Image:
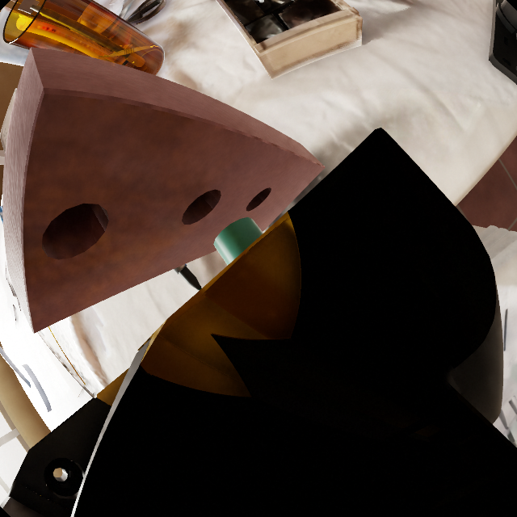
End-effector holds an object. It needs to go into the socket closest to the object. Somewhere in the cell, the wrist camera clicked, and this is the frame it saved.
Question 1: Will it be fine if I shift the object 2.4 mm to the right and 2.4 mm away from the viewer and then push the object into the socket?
No. That move goes the wrong way. Tilt the object's tail end 4.9° to the right and 9.6° away from the viewer, pivoting on its leading end. Shift the object 2.4 mm to the left and 2.4 mm away from the viewer. Then push it straight in.
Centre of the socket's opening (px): (202, 207)
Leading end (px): (233, 232)
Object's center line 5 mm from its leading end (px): (241, 244)
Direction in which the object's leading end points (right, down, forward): [-0.57, -0.78, 0.26]
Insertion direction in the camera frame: [-0.66, -0.75, 0.10]
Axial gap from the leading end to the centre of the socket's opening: 14.9 mm
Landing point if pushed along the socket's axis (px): (205, 201)
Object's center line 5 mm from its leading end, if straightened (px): (243, 244)
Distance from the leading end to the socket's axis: 3.4 mm
